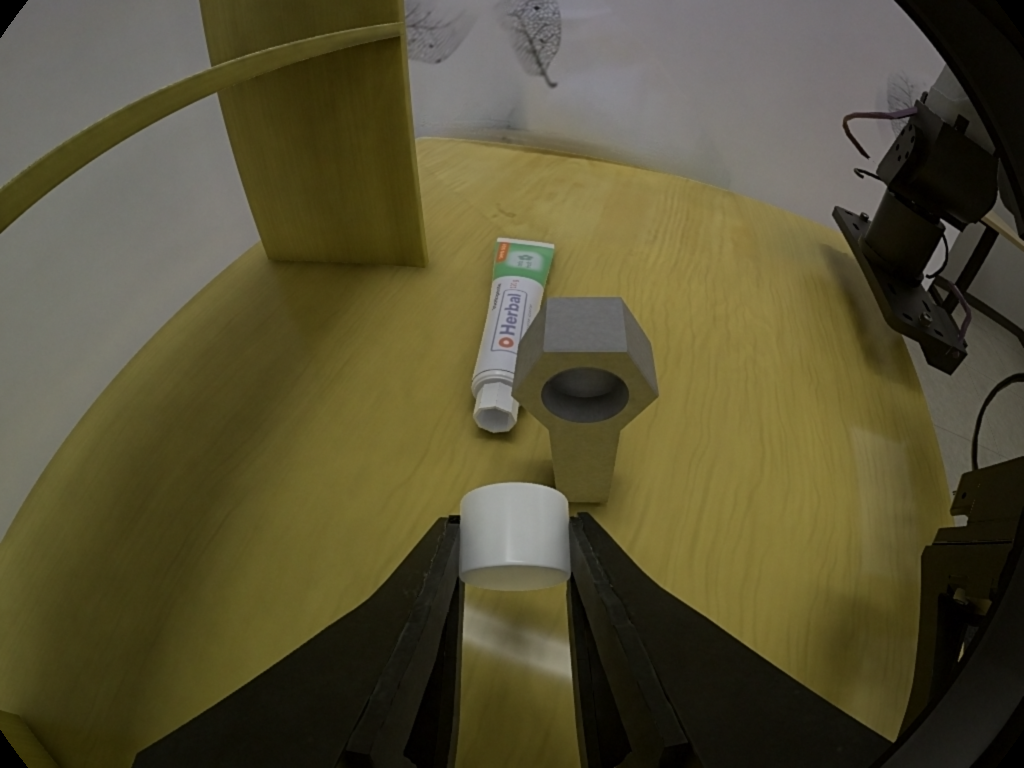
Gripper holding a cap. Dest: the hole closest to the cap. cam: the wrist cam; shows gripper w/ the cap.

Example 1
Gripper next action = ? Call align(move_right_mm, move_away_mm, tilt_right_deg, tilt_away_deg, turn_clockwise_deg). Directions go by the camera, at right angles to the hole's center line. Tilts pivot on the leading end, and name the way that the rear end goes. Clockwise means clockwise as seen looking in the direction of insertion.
align(16.9, 7.3, -6, 0, 0)
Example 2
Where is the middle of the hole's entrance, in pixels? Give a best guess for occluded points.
(585, 397)
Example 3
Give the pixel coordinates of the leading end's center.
(514, 505)
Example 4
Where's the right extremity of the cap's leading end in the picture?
(568, 503)
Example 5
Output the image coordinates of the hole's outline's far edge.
(581, 423)
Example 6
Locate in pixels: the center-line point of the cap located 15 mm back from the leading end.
(514, 566)
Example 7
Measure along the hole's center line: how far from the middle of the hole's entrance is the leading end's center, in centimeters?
3.99 cm
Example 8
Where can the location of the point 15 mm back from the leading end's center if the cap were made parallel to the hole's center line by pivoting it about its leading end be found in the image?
(506, 565)
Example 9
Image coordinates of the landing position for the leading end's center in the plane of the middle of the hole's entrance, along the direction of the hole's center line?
(529, 378)
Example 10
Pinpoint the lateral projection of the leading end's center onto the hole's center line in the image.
(582, 521)
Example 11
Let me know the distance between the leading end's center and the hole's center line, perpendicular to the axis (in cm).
1.84 cm
